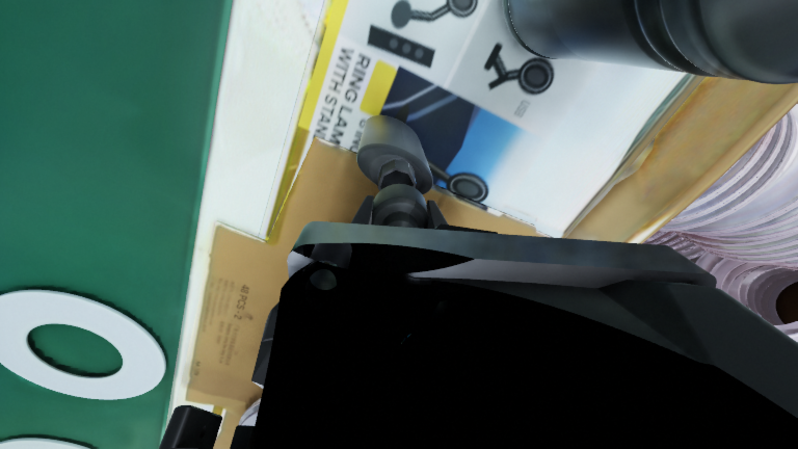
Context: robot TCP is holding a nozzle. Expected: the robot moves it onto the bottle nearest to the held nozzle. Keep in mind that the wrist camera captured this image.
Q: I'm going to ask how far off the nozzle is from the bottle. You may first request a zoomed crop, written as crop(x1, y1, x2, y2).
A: crop(330, 140, 450, 260)
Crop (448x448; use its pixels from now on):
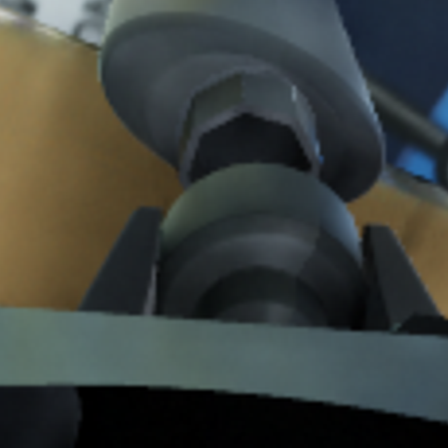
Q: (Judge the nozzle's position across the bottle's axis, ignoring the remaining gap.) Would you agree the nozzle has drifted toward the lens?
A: No
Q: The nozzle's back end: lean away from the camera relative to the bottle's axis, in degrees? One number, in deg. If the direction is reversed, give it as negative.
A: 0
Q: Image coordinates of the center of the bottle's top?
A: [249, 171]
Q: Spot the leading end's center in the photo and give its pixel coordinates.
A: [258, 256]
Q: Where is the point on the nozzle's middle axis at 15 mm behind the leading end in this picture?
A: [259, 314]
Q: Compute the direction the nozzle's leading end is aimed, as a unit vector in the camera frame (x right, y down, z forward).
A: [-0.01, -0.51, 0.86]
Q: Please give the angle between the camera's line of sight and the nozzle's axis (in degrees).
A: 27°
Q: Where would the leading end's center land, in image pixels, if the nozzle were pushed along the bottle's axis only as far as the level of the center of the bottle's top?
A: [252, 181]
